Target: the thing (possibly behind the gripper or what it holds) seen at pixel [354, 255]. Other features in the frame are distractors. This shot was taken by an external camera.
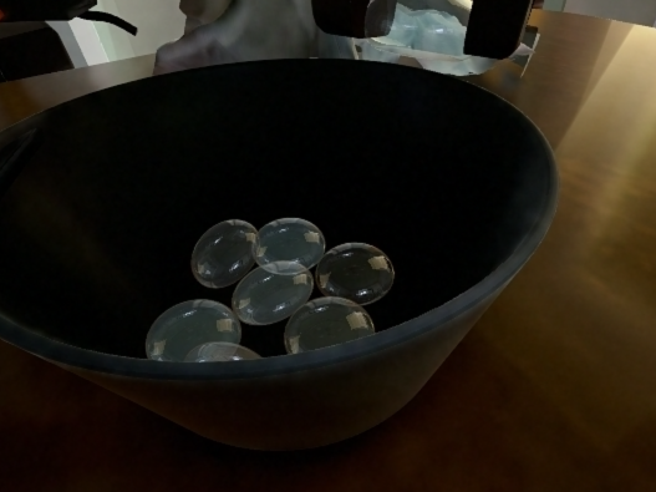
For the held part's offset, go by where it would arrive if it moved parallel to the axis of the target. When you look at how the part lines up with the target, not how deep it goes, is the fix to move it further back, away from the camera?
No
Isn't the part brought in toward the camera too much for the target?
No
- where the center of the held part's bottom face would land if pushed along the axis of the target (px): (401, 253)
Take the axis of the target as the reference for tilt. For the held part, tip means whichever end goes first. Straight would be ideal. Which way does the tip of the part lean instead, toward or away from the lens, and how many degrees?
Toward the lens, 10°
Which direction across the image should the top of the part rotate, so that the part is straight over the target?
Left
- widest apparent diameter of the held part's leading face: 114 px
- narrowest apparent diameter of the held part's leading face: 11 px
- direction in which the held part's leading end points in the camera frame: [-0.11, 0.79, 0.60]
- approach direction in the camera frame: [0.01, 0.69, 0.73]
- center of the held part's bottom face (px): (418, 53)
